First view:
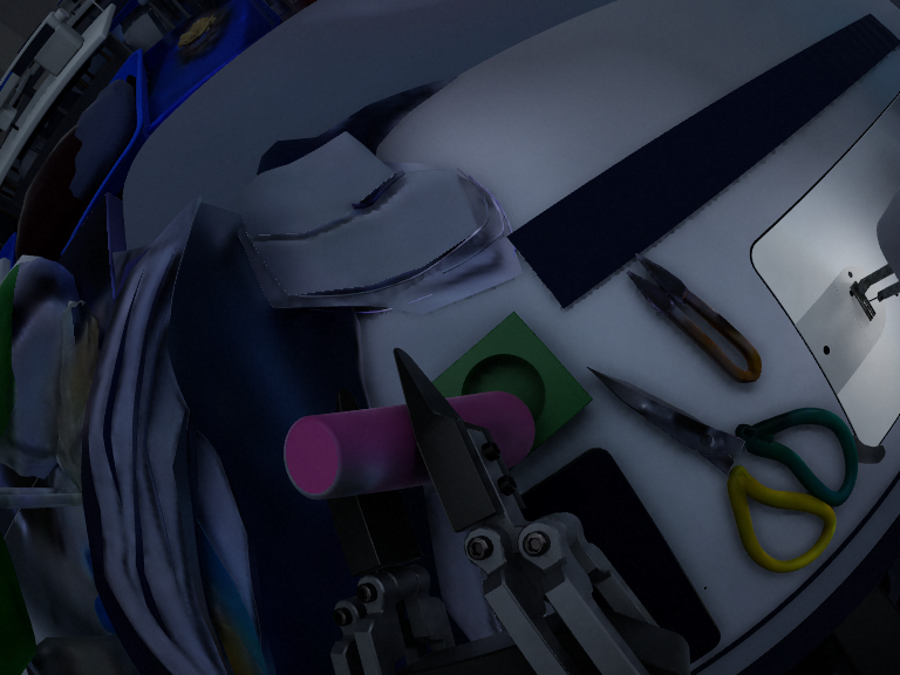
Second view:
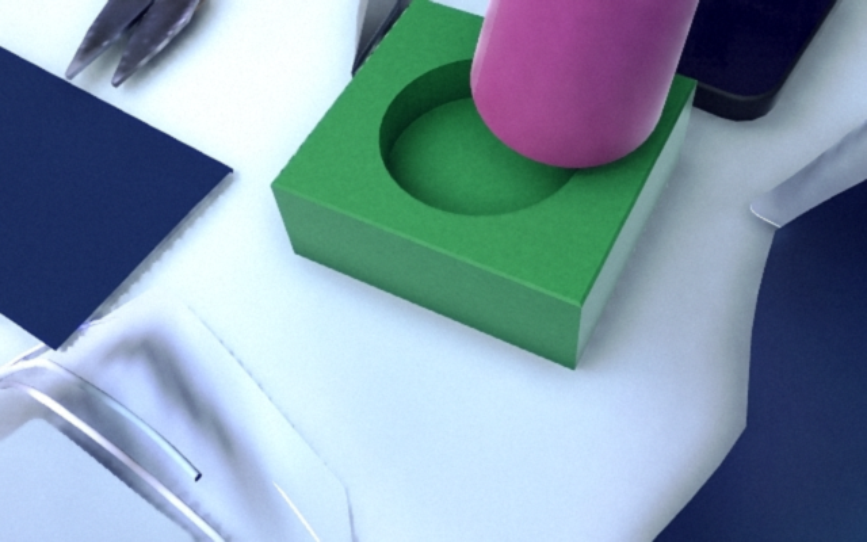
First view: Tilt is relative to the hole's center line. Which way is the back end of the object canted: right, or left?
It's canted left.

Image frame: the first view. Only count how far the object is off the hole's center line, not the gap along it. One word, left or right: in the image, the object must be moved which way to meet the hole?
right

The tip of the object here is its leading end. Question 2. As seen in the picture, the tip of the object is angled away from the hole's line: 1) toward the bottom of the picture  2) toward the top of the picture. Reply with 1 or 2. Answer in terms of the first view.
2

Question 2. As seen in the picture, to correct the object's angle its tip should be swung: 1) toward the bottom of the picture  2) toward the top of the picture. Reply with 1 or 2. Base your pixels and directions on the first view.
1

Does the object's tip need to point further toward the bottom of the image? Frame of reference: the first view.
Yes

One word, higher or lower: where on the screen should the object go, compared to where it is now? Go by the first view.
higher

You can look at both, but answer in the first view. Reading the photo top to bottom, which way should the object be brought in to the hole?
Toward the top
